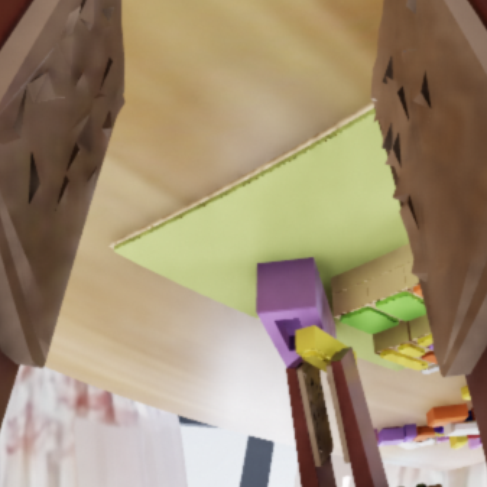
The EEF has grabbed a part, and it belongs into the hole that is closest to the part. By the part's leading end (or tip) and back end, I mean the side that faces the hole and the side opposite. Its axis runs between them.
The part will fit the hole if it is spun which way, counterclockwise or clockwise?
clockwise
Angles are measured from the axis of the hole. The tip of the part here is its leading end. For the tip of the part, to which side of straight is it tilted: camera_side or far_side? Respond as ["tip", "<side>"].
["tip", "far_side"]
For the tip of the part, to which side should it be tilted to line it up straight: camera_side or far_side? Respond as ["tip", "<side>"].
["tip", "camera_side"]
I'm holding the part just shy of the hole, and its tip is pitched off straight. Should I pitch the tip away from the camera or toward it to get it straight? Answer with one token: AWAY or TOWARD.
TOWARD
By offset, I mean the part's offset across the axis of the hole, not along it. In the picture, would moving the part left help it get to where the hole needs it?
Yes
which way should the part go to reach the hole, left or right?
left
